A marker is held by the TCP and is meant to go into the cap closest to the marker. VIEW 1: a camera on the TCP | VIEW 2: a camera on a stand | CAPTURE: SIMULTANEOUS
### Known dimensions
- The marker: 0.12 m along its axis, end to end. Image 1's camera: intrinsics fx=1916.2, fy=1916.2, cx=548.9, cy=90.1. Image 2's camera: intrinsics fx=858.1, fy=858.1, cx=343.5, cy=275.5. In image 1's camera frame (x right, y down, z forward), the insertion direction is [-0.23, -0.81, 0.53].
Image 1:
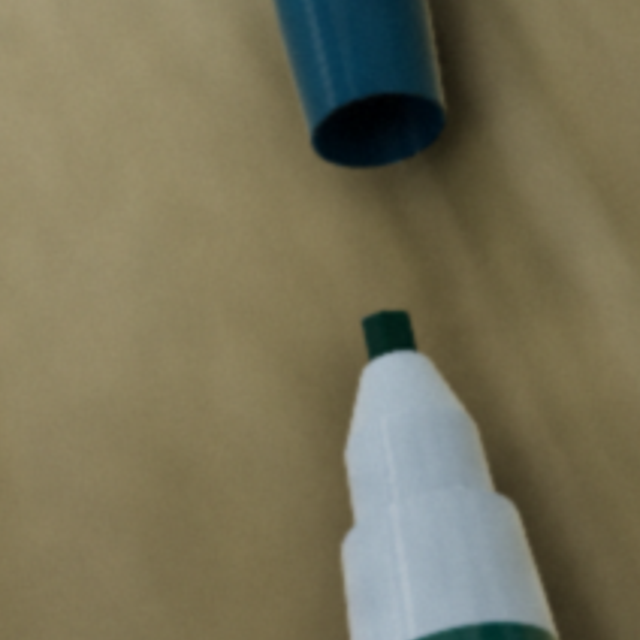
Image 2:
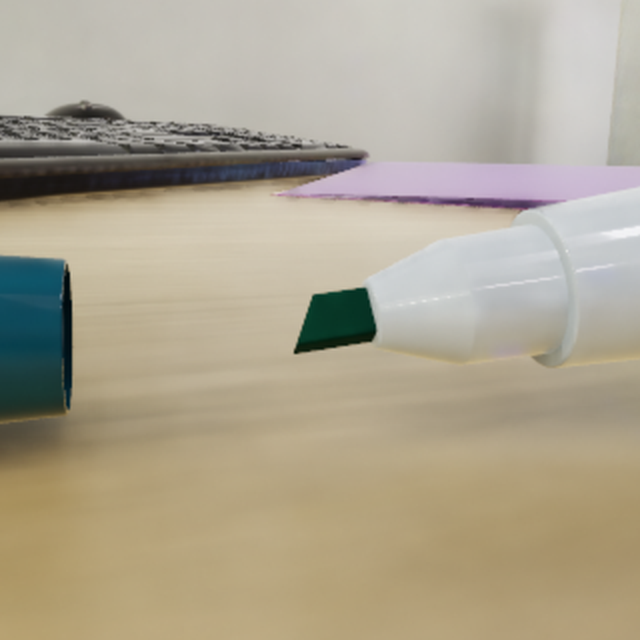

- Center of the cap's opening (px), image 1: (379, 130)
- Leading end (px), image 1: (379, 309)
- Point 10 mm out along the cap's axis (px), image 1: (398, 215)
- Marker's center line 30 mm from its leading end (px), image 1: (438, 597)
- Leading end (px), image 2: (291, 336)
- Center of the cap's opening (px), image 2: (67, 336)
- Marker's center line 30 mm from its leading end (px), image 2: (589, 290)
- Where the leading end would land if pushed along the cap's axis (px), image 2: (64, 342)
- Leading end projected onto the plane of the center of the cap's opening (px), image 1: (342, 139)
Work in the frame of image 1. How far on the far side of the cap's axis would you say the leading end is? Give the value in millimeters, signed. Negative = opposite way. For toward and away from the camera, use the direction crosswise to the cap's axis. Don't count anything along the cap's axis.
0
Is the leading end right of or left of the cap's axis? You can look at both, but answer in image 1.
Left
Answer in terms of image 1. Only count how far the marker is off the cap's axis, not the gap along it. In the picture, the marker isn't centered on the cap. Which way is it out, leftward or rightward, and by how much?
Leftward, 4 mm
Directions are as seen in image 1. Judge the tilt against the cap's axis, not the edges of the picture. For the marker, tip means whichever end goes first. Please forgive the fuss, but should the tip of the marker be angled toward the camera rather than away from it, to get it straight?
Yes
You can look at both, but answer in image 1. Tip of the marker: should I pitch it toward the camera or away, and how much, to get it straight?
Toward, 7°
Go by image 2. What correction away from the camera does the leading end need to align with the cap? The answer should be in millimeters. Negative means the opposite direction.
4
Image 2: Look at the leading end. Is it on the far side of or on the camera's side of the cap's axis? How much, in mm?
Camera's side, 4 mm
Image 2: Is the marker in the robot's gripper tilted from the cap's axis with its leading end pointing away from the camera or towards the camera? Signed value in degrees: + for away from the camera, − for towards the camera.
1
